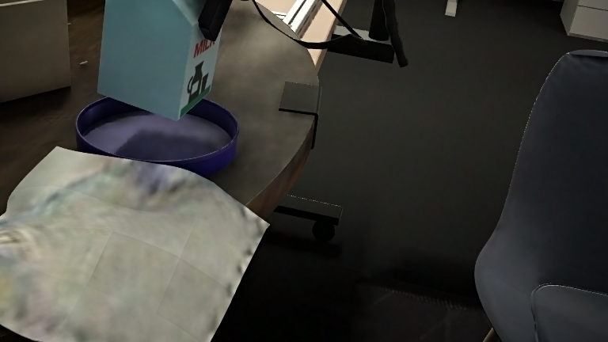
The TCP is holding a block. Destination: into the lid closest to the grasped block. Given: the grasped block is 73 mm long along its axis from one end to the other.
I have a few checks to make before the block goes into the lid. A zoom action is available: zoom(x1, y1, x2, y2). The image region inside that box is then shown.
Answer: zoom(0, 0, 290, 290)
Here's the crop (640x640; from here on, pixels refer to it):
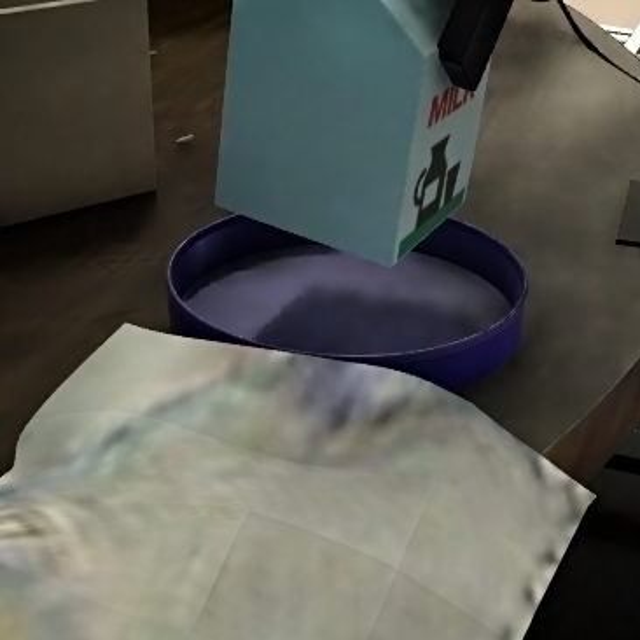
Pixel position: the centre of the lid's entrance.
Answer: (351, 271)
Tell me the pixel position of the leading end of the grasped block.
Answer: (345, 204)
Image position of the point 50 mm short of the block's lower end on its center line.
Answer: (376, 23)
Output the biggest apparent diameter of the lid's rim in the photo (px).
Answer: 351 px
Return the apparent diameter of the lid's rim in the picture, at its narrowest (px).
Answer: 152 px
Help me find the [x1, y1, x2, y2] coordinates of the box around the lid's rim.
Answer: [171, 201, 522, 353]
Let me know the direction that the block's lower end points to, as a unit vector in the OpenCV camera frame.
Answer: [-0.26, 0.84, 0.48]
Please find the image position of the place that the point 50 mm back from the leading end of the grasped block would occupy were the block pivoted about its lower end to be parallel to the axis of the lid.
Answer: (347, 17)
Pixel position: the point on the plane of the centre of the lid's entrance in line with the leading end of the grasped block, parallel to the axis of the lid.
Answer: (344, 264)
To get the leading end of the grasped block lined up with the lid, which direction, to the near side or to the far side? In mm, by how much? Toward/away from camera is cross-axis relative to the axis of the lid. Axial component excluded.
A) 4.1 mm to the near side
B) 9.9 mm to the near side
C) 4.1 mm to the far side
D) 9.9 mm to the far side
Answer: A
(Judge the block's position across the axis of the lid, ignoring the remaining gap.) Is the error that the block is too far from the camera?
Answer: Yes
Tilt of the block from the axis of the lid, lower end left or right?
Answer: Left
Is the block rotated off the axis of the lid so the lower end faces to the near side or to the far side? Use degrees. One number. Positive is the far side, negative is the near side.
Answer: 1.7
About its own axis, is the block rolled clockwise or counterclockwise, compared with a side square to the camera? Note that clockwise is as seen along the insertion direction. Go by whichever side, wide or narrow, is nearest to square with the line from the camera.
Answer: Clockwise
